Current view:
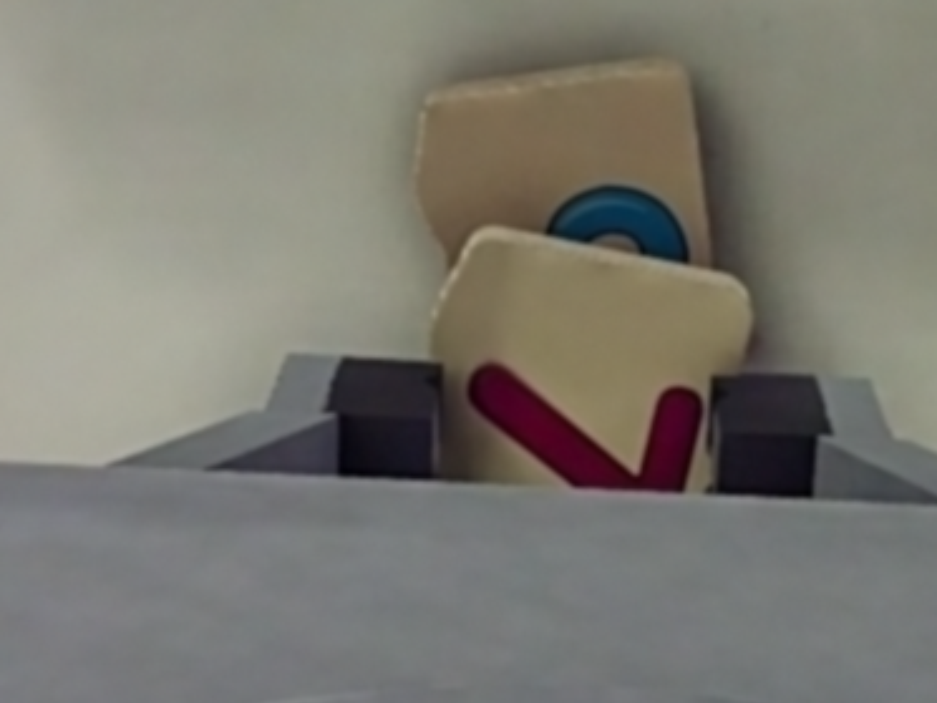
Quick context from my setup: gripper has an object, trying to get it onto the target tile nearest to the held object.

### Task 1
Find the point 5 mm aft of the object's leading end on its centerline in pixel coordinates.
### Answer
(562, 445)
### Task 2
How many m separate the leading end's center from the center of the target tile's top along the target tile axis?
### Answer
0.0149 m
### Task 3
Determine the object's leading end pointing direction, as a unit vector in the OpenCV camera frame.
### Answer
[0.08, -0.20, 0.98]
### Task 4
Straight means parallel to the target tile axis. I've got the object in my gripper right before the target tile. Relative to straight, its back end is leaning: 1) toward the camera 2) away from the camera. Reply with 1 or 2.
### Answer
1
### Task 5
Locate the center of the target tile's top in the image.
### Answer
(567, 258)
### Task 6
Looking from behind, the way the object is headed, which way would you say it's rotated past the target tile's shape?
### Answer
Clockwise.
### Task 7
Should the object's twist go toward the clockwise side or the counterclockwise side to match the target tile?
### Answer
counterclockwise
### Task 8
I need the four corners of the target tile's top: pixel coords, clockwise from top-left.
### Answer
(398, 102), (689, 63), (731, 409), (454, 440)
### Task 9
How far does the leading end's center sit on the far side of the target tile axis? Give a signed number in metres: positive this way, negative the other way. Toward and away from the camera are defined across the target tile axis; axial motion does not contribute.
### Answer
0.0118
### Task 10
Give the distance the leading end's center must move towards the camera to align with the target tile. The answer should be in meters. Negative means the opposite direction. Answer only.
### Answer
0.0118
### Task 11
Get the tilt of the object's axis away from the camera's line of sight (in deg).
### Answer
17°
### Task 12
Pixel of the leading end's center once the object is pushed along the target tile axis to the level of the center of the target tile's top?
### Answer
(566, 370)
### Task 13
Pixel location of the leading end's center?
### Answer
(562, 429)
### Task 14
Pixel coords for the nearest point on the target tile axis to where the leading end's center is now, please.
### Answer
(564, 310)
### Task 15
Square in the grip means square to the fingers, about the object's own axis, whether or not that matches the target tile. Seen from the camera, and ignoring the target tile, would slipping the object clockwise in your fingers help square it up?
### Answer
No
